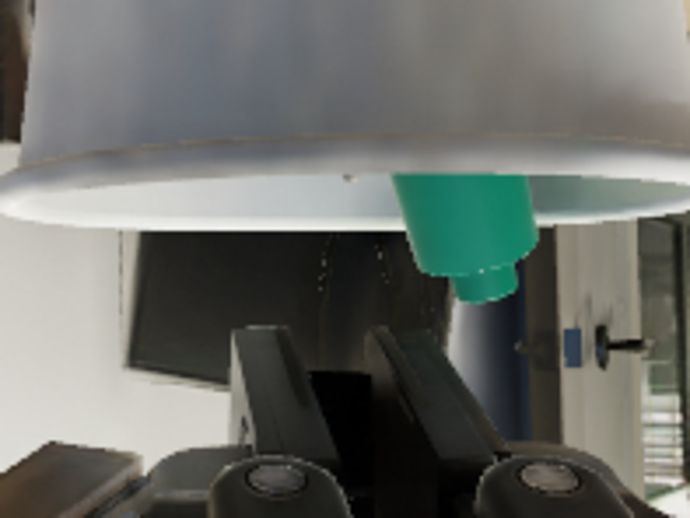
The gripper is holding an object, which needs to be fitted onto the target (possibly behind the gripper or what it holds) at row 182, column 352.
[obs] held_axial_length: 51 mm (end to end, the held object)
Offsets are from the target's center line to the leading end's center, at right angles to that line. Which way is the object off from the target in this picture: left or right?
left

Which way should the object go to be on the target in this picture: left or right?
right
